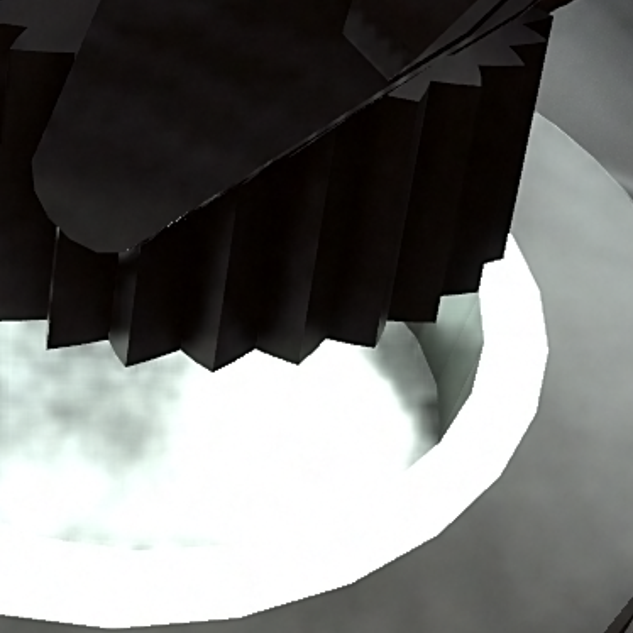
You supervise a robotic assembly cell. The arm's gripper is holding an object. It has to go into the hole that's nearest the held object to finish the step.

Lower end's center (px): [251, 217]
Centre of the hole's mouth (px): [204, 308]
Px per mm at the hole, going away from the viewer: 9.9
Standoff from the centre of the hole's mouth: 6.9 mm

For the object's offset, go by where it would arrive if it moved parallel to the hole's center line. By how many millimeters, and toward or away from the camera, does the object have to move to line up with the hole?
3.6 mm toward the camera.

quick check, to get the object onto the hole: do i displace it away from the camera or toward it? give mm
toward the camera, 3.6 mm

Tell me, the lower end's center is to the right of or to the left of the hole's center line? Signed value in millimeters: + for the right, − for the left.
0.9

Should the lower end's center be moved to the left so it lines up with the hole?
Yes

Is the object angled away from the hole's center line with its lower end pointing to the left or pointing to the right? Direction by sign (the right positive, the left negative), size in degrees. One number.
10

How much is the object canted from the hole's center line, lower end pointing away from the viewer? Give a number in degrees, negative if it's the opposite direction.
-11
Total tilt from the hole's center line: 15°
